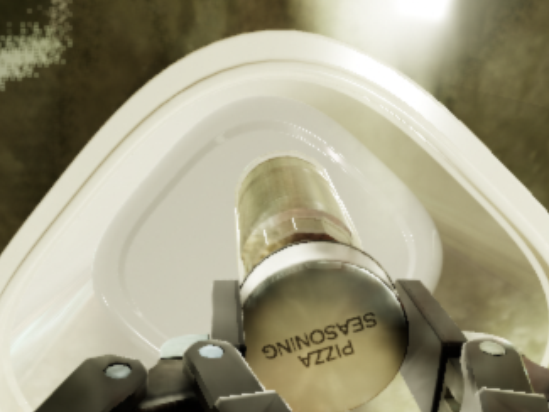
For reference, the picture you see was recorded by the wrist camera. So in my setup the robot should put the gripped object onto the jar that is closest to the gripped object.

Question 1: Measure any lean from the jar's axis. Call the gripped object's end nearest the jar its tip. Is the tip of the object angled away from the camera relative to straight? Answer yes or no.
yes
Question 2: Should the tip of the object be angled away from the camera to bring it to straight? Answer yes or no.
no
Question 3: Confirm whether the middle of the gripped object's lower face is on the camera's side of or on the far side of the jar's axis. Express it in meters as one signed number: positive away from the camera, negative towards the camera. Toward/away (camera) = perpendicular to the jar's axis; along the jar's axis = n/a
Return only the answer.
-0.0025
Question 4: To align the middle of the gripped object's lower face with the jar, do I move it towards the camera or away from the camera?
away
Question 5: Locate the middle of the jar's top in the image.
(305, 284)
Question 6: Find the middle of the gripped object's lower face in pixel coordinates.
(315, 317)
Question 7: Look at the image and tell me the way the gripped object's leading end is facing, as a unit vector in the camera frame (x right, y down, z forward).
[0.02, -0.34, 0.94]
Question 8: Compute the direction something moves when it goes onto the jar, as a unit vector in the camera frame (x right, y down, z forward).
[-0.01, -0.43, 0.90]
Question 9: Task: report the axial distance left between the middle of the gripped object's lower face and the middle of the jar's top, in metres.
0.0245 m
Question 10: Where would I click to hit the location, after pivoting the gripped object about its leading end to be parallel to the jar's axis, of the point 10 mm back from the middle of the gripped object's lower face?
(320, 337)
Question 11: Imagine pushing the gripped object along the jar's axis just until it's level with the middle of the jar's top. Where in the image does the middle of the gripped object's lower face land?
(304, 277)
